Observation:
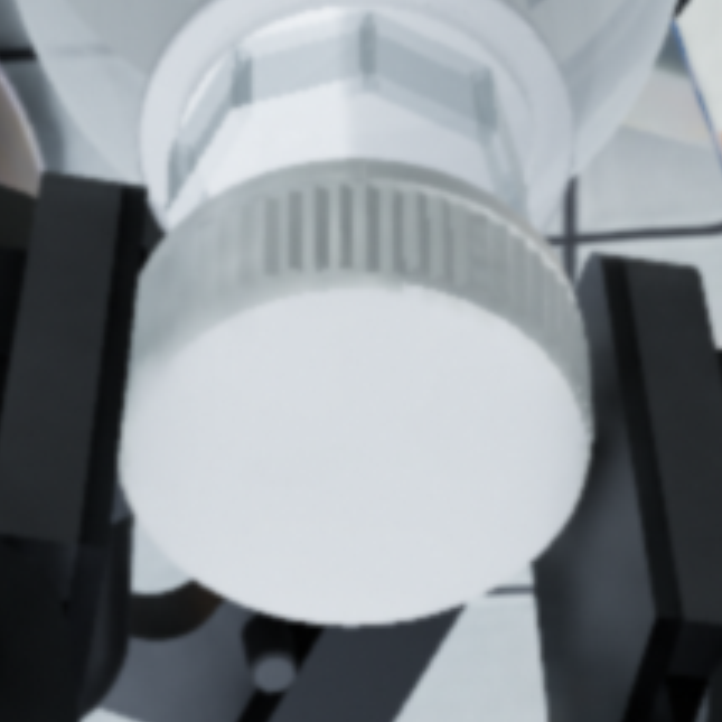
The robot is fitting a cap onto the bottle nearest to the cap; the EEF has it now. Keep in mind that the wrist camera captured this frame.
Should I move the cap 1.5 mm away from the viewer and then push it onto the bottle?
No. That move goes the wrong way. Swing the cap's back end 3 degrees toward the viewer, pivoting on its leading end. Shift the cap 1.5 mm toward the viewer. Then slide it straight on.
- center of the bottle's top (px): [349, 232]
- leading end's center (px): [354, 338]
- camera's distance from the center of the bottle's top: 19.6 cm
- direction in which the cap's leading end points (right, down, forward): [-0.06, -0.60, 0.80]
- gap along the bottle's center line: 9.9 mm
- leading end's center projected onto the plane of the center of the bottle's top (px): [351, 250]
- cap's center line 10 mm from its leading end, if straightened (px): [356, 434]
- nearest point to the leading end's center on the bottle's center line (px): [351, 319]
